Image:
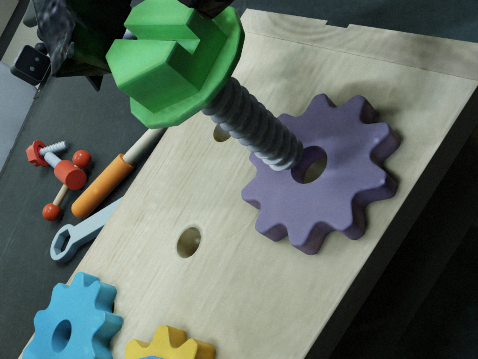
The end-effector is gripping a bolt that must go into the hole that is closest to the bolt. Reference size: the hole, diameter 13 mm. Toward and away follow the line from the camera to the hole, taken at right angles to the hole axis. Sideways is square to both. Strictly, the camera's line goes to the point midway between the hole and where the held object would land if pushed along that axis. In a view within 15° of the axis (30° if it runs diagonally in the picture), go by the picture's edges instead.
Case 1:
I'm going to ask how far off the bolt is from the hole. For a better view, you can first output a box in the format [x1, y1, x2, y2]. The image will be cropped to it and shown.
[130, 10, 340, 220]
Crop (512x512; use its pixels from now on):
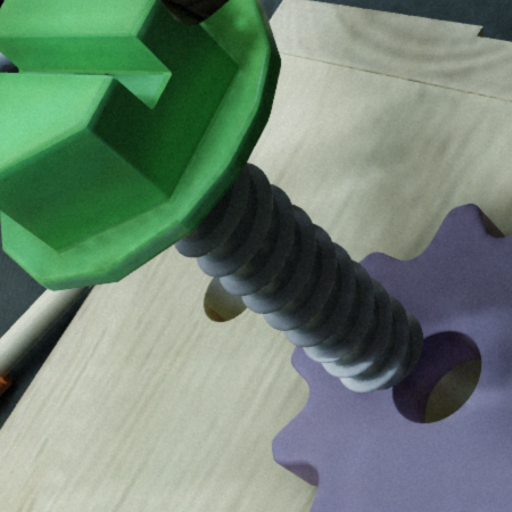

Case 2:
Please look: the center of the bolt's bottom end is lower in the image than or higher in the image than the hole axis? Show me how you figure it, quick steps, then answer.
Leading end at (386, 350), hole at (435, 376)
Gap along the axis ≈ 10.9 mm
Pushed straight in, it lands at (432, 388)
Its miss has a component of 11.7 px down in the image
Scale that way ≈ 7.73 px/mm
Offset = 11.7 / 7.73 = 1.5 mm
=> Lower

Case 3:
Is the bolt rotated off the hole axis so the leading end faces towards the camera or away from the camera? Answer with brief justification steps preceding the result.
Leading end at (386, 350)
50 mm back along its center line: (115, 111)
If it were straight, that would be at (100, 113)
The difference has a component of 9.6 px towards the camera
At about 5.05 px/mm, that's 9.6 / 5.05 = 1.9 mm
Its back end leans asin(1.9 / 50) = 2° that way, so its leading end points away from the camera
=> Away
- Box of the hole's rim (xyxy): [392, 331, 480, 422]
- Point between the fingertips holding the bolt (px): (5, 115)
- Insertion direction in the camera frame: [0.61, 0.42, 0.67]
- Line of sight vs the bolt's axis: 43°
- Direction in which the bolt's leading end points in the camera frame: [0.58, 0.41, 0.70]
